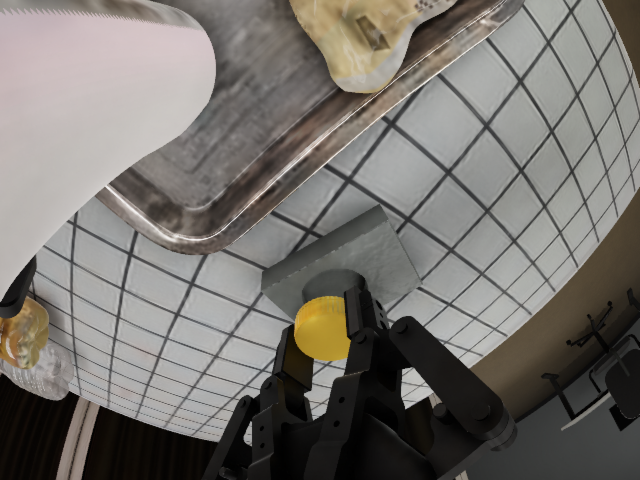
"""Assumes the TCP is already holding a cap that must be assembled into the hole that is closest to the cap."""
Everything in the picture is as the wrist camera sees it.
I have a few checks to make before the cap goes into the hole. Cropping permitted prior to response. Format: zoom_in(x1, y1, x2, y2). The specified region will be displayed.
zoom_in(270, 240, 410, 380)
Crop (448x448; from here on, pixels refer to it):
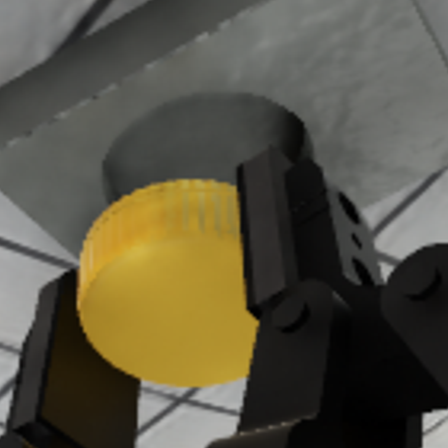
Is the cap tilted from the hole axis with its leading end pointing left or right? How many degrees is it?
5.5° right
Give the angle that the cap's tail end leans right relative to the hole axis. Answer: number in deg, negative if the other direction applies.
-5.5
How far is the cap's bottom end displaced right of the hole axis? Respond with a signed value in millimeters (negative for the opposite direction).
-6
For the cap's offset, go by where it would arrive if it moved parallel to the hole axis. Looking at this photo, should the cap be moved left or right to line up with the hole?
It should be moved right.
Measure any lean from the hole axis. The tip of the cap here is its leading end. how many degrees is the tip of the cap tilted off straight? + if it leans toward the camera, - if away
-9.3°
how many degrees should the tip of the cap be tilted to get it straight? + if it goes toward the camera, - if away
+9.3°
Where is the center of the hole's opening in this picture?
(209, 174)
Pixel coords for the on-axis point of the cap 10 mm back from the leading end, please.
(191, 304)
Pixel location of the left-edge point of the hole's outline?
(102, 193)
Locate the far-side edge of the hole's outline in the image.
(220, 242)
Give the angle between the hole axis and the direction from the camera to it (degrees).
45.7
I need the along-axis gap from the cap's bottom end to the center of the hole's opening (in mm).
19
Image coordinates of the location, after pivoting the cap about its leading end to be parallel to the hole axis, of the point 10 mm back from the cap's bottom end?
(198, 309)
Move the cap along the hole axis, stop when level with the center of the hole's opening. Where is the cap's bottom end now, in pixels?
(179, 190)
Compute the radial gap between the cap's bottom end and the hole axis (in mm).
7
